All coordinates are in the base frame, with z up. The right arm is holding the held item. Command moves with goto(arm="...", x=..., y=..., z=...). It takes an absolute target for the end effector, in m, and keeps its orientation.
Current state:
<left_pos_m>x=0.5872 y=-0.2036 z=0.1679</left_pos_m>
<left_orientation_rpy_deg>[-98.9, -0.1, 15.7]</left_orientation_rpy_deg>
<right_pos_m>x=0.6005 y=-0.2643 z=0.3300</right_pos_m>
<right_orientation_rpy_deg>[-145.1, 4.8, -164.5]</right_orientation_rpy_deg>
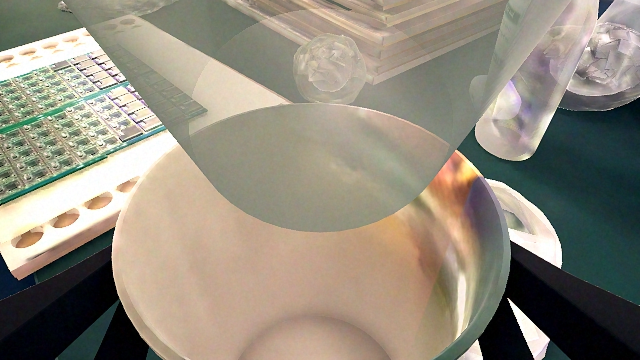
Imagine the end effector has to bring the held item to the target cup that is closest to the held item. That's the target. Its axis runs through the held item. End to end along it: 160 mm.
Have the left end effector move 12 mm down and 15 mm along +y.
goto(arm="left", x=0.5872, y=-0.1886, z=0.1559)
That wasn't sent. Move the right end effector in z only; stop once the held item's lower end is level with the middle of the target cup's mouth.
goto(arm="right", x=0.6005, y=-0.2643, z=0.3054)
